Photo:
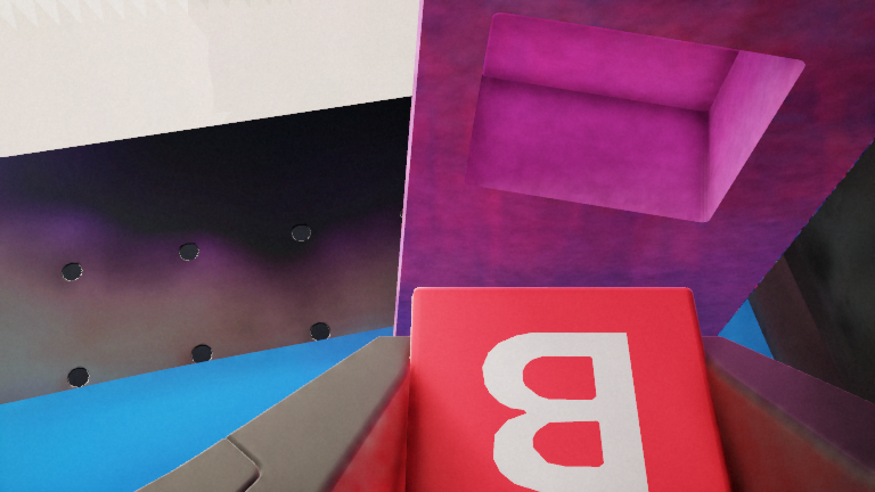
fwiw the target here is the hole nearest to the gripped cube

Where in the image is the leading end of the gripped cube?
(542, 361)
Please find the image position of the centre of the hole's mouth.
(613, 130)
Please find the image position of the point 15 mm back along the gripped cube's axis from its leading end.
(550, 478)
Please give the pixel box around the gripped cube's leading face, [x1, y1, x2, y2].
[412, 283, 693, 426]
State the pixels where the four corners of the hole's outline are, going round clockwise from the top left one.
(493, 10), (808, 60), (707, 223), (462, 184)
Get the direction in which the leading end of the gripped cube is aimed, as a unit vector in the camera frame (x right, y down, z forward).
[0.01, -0.76, 0.65]
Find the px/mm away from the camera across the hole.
5.4
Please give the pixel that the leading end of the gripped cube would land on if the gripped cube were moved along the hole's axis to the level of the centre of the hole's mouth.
(557, 209)
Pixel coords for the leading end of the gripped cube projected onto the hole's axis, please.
(602, 298)
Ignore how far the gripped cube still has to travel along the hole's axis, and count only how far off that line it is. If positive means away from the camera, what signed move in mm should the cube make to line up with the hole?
-17.3 mm
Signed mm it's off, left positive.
5.9 mm
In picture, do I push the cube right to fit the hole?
Yes
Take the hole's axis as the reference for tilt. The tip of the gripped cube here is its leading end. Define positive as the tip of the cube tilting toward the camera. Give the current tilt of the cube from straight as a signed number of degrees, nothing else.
-10
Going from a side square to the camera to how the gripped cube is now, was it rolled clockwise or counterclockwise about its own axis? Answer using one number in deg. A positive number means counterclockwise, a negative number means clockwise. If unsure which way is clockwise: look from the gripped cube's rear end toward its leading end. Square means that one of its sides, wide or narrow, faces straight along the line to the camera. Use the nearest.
-6
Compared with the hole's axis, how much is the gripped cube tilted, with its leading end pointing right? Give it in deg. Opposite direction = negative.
-8
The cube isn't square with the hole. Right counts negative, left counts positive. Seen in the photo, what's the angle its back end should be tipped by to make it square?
8°
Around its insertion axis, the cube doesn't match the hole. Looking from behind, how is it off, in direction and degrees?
Counter-clockwise by 6°
